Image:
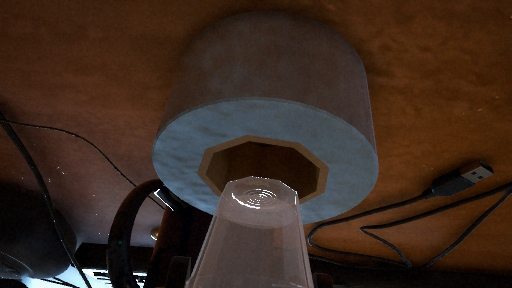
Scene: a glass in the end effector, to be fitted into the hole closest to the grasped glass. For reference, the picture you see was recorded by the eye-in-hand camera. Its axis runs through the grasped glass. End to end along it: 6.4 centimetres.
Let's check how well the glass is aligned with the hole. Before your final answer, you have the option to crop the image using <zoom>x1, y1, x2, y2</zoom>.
<zoom>190, 70, 400, 280</zoom>
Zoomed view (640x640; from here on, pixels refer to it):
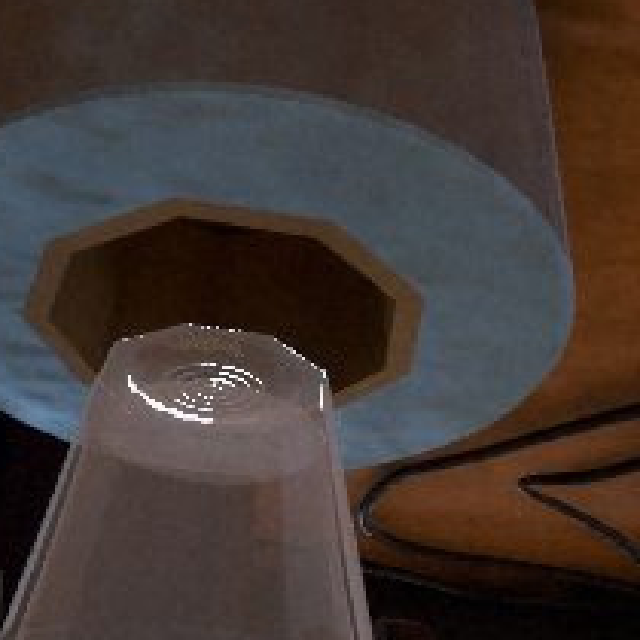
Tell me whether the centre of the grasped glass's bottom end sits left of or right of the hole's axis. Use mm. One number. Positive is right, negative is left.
-0.5
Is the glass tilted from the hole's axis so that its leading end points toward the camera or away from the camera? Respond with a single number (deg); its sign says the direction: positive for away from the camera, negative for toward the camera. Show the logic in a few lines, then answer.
If it were straight, the glass would be seen about 60° from end-on
It's seen about 62° from end-on
Its back end leans 62 - 60 = 2° away from the camera, so its leading end points toward the camera
Answer: -2
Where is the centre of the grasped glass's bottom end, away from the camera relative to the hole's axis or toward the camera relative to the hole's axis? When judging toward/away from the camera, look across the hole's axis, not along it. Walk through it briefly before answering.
Leading end at (212, 382), hole at (221, 327)
Gap along the axis ≈ 1.8 mm
Pushed straight in, it lands at (213, 371)
Its miss has a component of 44.7 px away from the camera
Scale that way ≈ 3.77 px/mm
Offset = 44.7 / 3.77 = 11.9 mm
Answer: Away
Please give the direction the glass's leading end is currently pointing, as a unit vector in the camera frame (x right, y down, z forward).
[0.09, -0.81, 0.58]
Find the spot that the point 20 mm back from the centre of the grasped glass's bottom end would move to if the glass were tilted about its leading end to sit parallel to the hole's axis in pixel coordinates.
(200, 514)
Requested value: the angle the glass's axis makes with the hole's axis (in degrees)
2
